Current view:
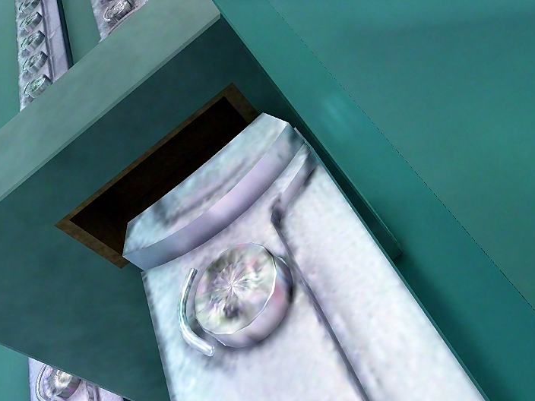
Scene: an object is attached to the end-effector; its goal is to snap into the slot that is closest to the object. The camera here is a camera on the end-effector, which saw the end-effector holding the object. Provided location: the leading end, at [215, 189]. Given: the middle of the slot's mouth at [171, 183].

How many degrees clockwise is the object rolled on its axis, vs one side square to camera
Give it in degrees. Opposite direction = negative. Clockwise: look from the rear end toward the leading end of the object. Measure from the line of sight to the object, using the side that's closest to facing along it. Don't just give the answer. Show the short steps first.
Across its leading end, its midline runs from [141, 248] to [294, 126]
Square to the camera, that would run from [123, 229] to [306, 149]
So it's rolled about 19° anticlockwise
Final answer: -19
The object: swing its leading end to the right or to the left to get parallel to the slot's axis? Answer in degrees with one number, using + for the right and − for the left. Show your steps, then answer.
Leading end at [215, 189]
30 mm back along its center line: [265, 302]
If it were straight, that would be at [267, 305]
The difference has a component of 0.8 px to the left
At about 6.47 px/mm, that's 0.8 / 6.47 = 0.1 mm
Its rear end leans asin(0.1 / 30) = 0° that way
Final answer: 0
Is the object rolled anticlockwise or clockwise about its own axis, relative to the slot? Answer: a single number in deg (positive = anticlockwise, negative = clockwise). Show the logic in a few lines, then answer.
Across its leading end, its midline runs from [141, 248] to [294, 126]
Matched to the slot, that would run from [140, 247] to [295, 127]
So it's rolled about 1° anticlockwise
Final answer: 1
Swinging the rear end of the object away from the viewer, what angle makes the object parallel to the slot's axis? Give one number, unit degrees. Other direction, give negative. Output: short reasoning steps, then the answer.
If it were straight, the object would be seen about 41° from end-on
It's seen about 39° from end-on
Its rear end leans 41 - 39 = 2° toward the viewer, so its leading end points away from the viewer
Final answer: 2
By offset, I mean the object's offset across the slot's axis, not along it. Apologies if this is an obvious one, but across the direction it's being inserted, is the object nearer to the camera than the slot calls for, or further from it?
nearer
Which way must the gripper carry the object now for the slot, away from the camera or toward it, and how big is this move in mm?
Away from the camera, 8.9 mm.
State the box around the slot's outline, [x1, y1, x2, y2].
[68, 95, 270, 259]
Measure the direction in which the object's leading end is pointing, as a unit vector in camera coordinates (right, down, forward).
[-0.30, -0.62, 0.73]
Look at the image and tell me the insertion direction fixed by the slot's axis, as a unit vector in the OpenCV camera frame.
[-0.31, -0.64, 0.71]
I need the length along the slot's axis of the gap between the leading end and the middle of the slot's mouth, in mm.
17.3
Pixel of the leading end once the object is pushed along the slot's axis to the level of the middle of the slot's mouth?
[193, 140]
